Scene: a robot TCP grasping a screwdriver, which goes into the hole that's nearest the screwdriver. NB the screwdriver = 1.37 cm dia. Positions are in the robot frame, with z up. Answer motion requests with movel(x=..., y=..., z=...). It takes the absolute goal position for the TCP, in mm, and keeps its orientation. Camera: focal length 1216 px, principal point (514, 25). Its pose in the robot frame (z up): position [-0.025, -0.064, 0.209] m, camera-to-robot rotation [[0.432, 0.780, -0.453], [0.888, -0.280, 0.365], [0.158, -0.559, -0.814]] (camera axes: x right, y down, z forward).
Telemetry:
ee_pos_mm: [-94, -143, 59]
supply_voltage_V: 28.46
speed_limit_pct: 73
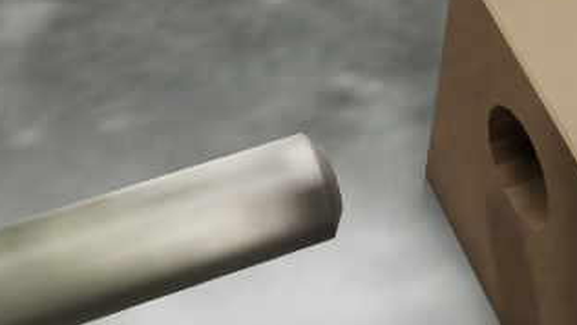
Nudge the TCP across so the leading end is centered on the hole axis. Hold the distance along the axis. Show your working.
Now at [-94, -143, 59]
Move by [9, 0, 5]
x: -94 + 9 = -85
y: -143 + 0 = -143
z: 59 + 5 = 64
Answer: movel(x=-85, y=-143, z=64)
